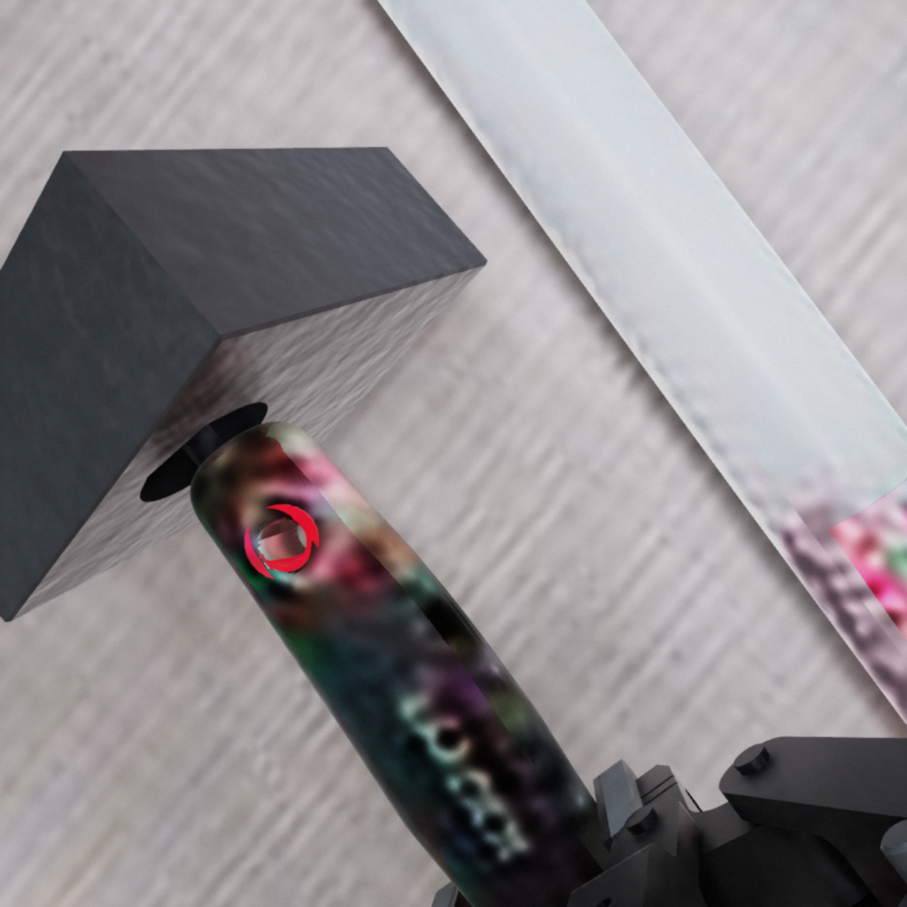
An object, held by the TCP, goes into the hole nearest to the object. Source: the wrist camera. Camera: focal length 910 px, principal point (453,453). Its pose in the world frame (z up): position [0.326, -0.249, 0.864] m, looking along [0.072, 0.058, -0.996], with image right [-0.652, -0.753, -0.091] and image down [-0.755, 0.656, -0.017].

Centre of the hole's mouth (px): (205,452)
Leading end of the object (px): (227,447)
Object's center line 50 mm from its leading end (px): (398,652)
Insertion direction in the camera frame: [-0.65, -0.75, 0.07]
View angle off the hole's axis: 76 deg

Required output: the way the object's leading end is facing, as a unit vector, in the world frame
[1.00, -0.02, 0.06]

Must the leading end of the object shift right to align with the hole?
No

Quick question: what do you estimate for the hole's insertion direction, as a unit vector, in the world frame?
[1.00, 0.00, 0.00]

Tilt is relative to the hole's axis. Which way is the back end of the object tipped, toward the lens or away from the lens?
Away from the lens

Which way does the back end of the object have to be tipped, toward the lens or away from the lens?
Toward the lens

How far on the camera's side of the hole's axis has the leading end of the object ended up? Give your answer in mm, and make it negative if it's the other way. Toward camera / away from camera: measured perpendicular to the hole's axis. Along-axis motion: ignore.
0.5

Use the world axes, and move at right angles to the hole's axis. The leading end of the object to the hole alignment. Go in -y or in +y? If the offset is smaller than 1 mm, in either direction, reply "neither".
+y
